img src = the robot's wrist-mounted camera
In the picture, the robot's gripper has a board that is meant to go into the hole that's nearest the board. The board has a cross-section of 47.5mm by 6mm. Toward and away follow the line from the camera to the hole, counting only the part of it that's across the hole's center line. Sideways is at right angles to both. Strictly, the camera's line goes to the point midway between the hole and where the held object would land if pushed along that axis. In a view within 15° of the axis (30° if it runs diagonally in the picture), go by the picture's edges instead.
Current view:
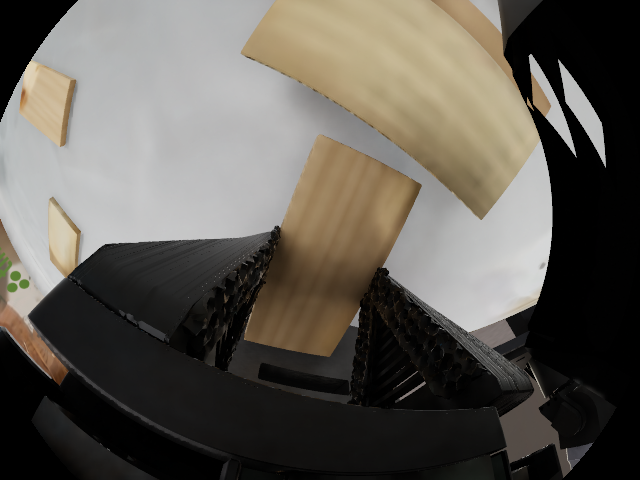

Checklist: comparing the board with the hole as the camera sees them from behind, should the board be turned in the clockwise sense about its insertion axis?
Yes
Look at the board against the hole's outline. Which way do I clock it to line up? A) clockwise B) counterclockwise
A
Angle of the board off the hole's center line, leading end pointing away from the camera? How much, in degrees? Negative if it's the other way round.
-12
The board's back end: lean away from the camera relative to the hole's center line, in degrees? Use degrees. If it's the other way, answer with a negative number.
12
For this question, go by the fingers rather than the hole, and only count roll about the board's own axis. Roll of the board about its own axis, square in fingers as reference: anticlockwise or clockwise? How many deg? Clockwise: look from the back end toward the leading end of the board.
9 degrees anticlockwise
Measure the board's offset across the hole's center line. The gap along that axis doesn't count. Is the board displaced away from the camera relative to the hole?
Yes
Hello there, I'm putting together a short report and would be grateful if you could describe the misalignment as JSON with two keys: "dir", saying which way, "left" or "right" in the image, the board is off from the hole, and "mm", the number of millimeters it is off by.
{"dir": "left", "mm": 19.0}
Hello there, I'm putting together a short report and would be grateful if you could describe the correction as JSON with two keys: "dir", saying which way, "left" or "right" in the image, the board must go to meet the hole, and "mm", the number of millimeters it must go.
{"dir": "right", "mm": 19.0}
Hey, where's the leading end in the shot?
(288, 346)
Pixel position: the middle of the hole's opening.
(306, 381)
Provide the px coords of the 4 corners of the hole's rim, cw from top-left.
(260, 362), (348, 380), (349, 395), (257, 378)
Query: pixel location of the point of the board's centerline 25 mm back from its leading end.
(304, 311)
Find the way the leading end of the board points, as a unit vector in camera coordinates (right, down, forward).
[-0.38, 0.88, 0.28]
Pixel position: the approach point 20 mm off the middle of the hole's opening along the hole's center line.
(320, 366)
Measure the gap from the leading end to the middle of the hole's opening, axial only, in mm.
9.4
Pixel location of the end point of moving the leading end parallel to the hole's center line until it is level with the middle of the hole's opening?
(283, 354)
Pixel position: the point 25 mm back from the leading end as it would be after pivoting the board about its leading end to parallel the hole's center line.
(304, 320)
